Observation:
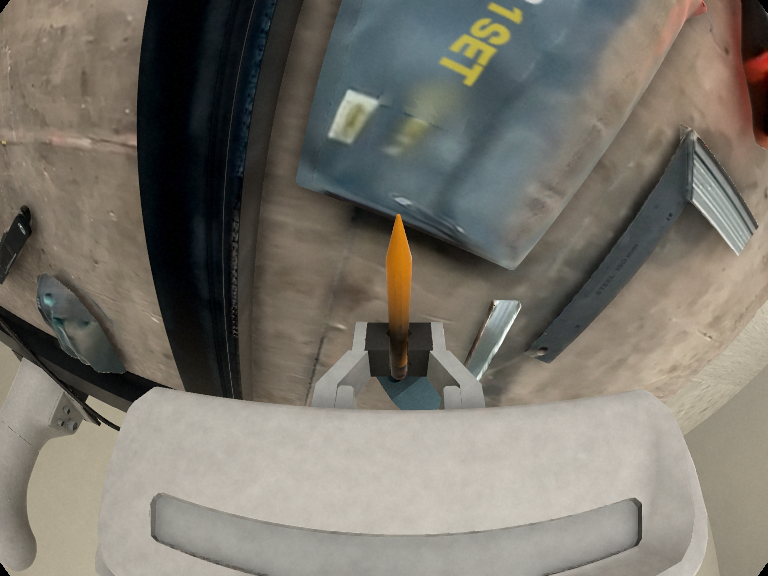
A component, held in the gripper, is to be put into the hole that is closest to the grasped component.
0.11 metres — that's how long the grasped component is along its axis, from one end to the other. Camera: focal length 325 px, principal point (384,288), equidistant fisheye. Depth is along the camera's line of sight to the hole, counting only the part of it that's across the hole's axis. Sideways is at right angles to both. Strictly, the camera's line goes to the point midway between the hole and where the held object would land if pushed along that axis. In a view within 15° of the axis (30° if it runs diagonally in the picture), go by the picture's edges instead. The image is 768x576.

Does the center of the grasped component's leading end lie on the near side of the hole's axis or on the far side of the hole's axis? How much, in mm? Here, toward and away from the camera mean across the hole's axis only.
4 mm to the near side
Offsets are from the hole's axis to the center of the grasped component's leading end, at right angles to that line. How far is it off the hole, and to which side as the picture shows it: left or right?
1 mm to the right
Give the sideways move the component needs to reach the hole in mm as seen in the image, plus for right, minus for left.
-1 mm
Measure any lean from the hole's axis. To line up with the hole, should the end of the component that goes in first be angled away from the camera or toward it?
toward
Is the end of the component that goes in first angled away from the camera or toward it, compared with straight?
away
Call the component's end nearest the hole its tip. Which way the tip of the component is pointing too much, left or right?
It points too much to the left.
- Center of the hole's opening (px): (396,374)
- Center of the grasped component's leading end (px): (398,374)
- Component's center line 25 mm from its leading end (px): (398,354)
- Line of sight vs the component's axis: 22.0°
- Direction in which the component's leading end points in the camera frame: [0.04, 0.61, 0.80]
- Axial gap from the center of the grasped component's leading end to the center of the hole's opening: 3 mm
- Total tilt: 27.3°
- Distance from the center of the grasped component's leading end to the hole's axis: 4 mm
